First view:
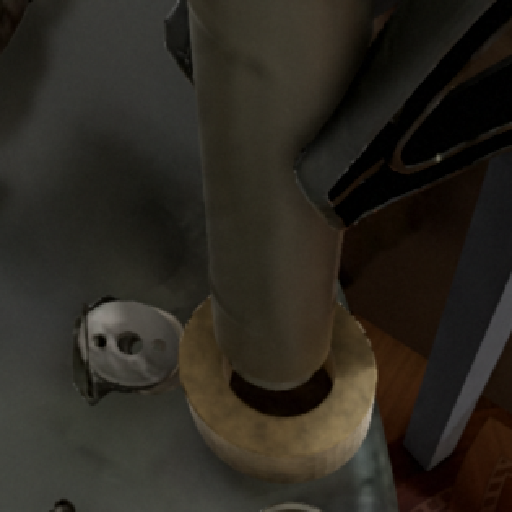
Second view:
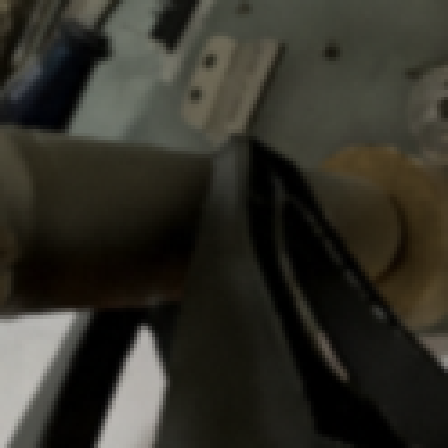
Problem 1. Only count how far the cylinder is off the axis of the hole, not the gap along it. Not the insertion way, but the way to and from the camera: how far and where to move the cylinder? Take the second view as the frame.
1.8 mm farther from the camera
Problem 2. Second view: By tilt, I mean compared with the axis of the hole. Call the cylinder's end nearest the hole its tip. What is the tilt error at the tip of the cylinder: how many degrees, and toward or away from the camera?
8° away from the camera
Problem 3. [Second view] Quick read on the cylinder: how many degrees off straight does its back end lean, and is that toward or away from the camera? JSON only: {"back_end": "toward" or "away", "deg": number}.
{"back_end": "toward", "deg": 8}
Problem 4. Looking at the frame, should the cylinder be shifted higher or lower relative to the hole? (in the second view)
Lower
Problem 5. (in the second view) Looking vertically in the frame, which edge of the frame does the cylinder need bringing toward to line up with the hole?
The bottom edge
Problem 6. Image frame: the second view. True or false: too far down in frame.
False
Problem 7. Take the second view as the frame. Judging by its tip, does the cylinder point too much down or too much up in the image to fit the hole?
up
